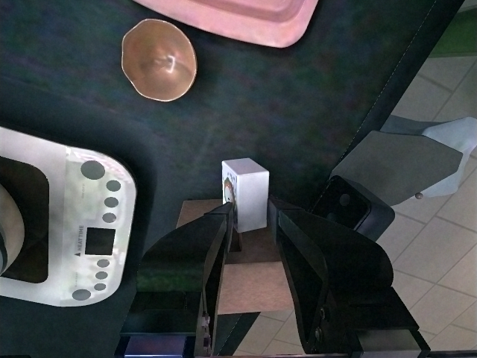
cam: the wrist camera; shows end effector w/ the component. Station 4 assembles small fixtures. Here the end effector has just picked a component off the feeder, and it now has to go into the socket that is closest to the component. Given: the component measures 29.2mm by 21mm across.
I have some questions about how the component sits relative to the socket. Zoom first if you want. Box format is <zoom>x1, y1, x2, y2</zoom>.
<zoom>150, 150, 310, 310</zoom>
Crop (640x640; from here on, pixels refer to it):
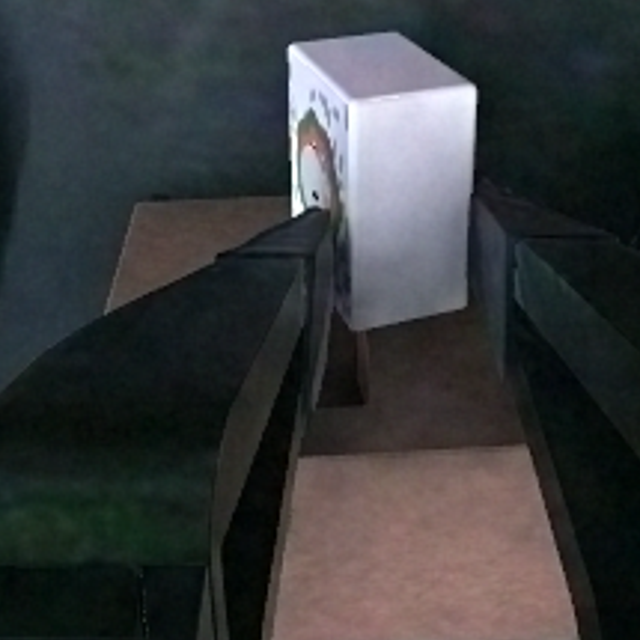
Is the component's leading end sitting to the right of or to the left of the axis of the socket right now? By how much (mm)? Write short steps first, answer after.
Leading end at (375, 275), socket at (301, 346)
Gap along the axis ≈ 12.1 mm
Pushed straight in, it lands at (376, 336)
Its miss has a component of 74.3 px right
Scale that way ≈ 5.99 px/mm
Offset = 74.3 / 5.99 = 12.4 mm
Final answer: 12.4 mm right
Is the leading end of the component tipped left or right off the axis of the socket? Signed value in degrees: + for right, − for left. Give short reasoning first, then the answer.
Leading end at (375, 275)
30 mm back along its center line: (376, 103)
If it were straight, that would be at (374, 107)
The difference has a component of 2.3 px right
At about 6.63 px/mm, that's 2.3 / 6.63 = 0.3 mm
Its back end leans asin(0.3 / 30) = 1° that way, so its leading end points left
Final answer: -1
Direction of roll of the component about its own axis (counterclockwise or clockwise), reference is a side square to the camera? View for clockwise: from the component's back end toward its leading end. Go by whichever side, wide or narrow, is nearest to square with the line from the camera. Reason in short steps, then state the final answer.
Across its leading end, its midline runs from (319, 286) to (429, 264)
Square to the camera, that would run from (316, 274) to (435, 275)
So it's rolled about 22° counterclockwise
Final answer: counterclockwise
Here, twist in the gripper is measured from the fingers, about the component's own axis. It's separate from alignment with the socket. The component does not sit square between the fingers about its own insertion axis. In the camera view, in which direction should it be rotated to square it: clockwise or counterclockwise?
Clockwise
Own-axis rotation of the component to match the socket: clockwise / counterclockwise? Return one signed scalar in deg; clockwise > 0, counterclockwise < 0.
17
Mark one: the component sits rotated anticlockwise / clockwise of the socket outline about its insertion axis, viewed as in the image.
anticlockwise
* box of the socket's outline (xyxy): [231, 291, 374, 413]
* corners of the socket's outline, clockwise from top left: (240, 297), (361, 291), (374, 405), (231, 413)
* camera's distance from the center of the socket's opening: 16.5 cm
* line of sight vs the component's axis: 59 degrees
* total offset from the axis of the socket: 12.6 mm
